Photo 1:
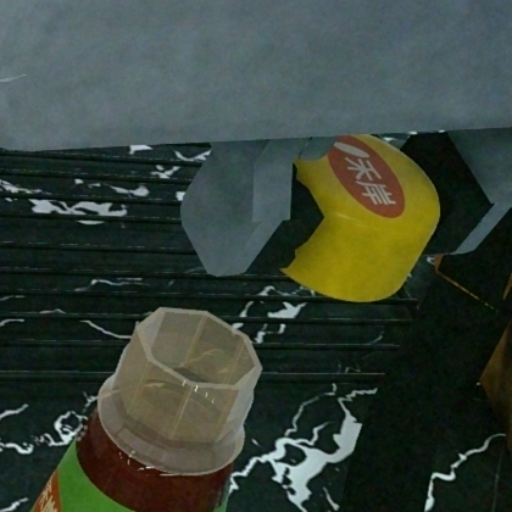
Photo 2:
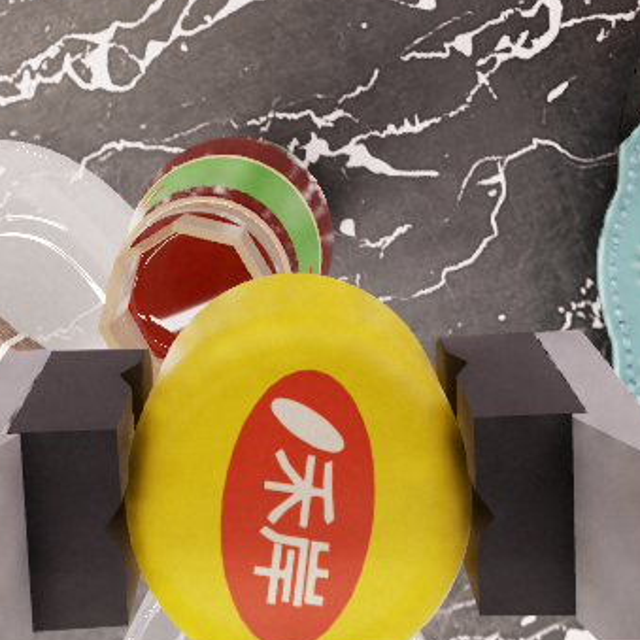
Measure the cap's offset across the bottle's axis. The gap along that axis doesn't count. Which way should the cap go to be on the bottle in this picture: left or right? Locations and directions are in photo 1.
left
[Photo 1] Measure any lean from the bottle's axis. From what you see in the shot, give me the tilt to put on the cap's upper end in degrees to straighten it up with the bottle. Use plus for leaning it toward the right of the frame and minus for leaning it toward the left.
-4°
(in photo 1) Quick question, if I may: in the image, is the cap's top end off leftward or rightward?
It is off 4° rightward.
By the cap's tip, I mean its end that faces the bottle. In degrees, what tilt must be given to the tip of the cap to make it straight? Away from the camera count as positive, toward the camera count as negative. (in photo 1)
-4°
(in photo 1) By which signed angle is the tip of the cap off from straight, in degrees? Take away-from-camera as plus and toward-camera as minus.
+4°
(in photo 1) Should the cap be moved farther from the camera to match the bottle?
No
